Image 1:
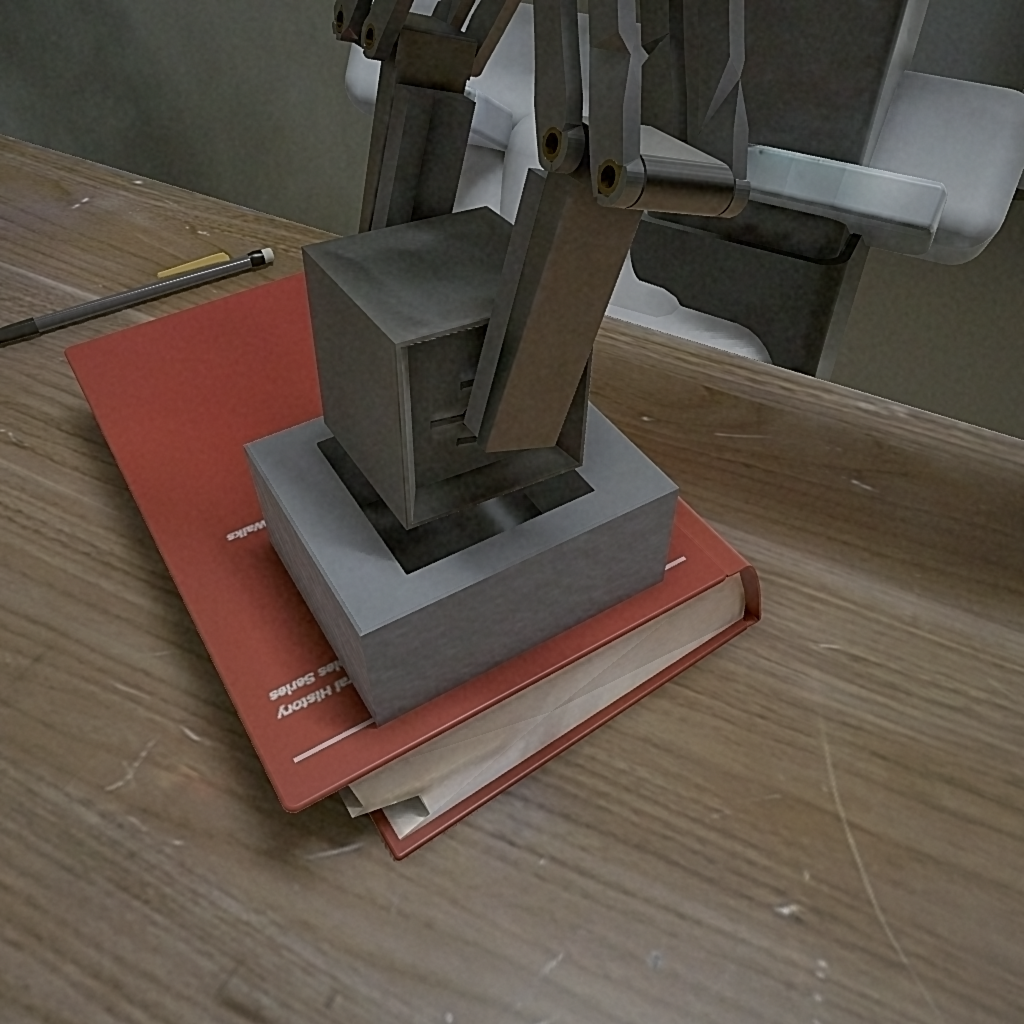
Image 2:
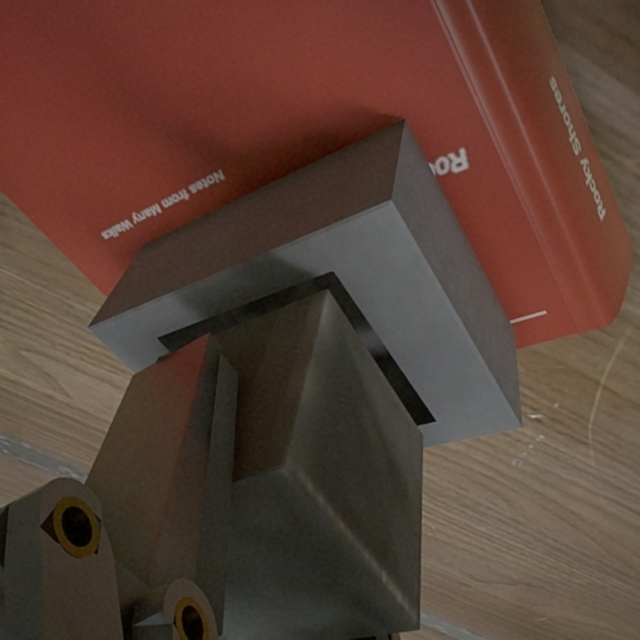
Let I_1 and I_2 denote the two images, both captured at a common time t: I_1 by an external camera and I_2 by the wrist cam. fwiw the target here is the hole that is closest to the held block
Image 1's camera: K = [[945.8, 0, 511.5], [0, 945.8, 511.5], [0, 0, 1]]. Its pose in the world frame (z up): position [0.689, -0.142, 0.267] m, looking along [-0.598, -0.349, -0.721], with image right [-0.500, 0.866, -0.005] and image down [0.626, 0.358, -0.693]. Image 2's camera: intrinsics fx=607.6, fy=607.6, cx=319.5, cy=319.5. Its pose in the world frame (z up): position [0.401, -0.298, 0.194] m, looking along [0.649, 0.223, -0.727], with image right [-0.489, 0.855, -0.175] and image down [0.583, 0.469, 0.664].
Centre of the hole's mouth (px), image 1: (451, 466)
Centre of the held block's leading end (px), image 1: (450, 443)
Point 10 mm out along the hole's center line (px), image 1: (449, 440)
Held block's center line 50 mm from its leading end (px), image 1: (446, 281)
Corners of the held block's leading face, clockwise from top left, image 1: (323, 422), (485, 373), (583, 466), (407, 530)
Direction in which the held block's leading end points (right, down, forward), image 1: [-0.02, 0.76, 0.65]
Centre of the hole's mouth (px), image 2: (297, 380)
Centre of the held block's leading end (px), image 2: (292, 396)
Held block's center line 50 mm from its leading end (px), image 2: (248, 561)
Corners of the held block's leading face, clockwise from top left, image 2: (157, 356), (327, 287), (423, 436), (265, 479)
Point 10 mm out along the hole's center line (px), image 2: (290, 406)
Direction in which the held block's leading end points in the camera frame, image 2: [0.15, -0.59, 0.79]
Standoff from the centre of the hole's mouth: 8 mm
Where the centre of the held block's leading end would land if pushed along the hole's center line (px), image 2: (297, 376)
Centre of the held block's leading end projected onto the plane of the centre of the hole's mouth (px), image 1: (451, 463)
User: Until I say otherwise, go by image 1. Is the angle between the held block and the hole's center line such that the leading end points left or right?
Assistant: Left
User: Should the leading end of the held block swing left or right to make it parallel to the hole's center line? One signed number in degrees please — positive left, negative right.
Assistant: -2
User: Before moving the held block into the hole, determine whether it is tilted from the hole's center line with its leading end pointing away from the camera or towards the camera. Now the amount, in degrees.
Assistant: Towards, 5°
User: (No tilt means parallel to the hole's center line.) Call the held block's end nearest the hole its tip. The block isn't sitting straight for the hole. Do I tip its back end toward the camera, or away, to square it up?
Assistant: Toward
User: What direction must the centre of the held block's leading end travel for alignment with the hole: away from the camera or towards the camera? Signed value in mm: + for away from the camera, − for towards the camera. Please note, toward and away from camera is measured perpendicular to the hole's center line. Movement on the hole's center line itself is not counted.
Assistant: -1
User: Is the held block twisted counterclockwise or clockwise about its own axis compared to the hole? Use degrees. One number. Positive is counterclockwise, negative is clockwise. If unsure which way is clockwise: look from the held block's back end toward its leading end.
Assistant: 0
